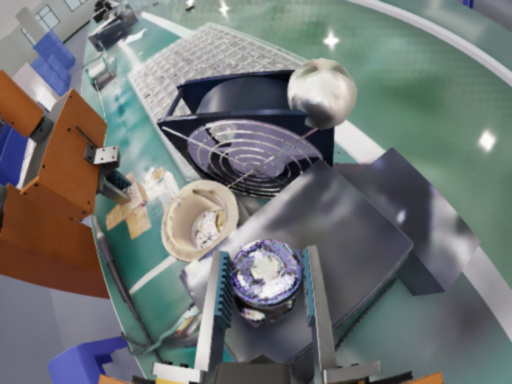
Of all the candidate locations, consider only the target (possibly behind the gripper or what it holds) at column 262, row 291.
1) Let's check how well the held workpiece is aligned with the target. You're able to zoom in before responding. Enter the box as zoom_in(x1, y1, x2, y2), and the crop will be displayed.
zoom_in(200, 230, 340, 370)
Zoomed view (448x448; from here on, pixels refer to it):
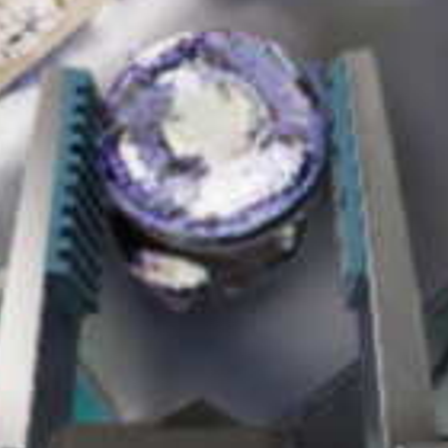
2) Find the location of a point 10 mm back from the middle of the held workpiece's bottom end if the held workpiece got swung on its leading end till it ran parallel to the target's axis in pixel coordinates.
[204, 138]
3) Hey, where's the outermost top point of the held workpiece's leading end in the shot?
[215, 45]
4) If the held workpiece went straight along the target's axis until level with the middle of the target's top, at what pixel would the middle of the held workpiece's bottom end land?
[221, 148]
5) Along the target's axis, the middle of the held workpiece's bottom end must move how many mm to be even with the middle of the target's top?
Hard to tell from nearly end-on: about 5 to 23 mm. A side view would settle it.
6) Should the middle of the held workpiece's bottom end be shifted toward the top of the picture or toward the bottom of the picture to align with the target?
down
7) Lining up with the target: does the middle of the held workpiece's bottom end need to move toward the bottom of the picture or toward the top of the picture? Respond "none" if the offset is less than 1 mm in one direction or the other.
down
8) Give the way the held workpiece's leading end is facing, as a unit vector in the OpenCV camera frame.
[0.12, 0.65, 0.75]
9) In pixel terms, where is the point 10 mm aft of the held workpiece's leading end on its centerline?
[210, 125]
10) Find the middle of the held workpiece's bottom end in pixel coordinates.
[214, 144]
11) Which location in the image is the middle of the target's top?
[200, 197]
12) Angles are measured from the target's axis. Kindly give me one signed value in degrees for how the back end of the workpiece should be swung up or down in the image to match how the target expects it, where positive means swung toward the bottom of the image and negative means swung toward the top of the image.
+15°
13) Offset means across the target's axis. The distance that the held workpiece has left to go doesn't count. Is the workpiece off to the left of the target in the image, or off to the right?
It's off to the right.
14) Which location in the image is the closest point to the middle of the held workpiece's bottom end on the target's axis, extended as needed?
[192, 196]
